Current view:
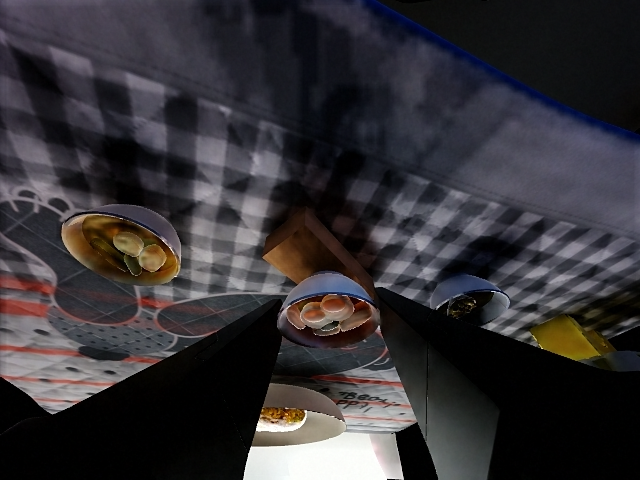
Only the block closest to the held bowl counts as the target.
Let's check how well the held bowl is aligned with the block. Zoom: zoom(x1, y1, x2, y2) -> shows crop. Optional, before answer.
zoom(250, 170, 450, 370)
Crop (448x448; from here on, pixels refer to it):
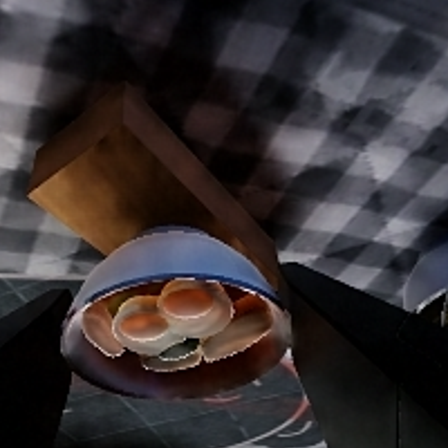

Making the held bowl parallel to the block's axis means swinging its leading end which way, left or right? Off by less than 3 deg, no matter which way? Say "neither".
neither

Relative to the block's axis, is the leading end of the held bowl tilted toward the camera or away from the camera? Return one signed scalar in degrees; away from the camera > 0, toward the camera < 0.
0

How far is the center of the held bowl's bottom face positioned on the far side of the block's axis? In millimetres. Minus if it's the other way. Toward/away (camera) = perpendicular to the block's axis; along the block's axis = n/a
-2.9

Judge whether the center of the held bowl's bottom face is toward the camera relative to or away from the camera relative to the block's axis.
toward

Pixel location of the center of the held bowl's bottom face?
(170, 259)

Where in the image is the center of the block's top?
(169, 246)

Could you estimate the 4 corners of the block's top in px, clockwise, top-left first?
(16, 191), (124, 123), (293, 290), (199, 328)

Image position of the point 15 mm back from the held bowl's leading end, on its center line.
(174, 322)

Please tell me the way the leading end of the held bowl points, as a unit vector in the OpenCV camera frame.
[-0.03, -0.66, 0.75]

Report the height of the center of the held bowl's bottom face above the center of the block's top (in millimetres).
6.0

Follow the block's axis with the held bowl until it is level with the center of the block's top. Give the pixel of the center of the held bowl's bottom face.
(169, 237)

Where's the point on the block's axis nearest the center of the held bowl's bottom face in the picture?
(170, 267)

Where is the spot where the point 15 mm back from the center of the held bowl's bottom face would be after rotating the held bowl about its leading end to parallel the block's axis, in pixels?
(173, 322)

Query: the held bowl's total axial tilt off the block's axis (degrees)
1
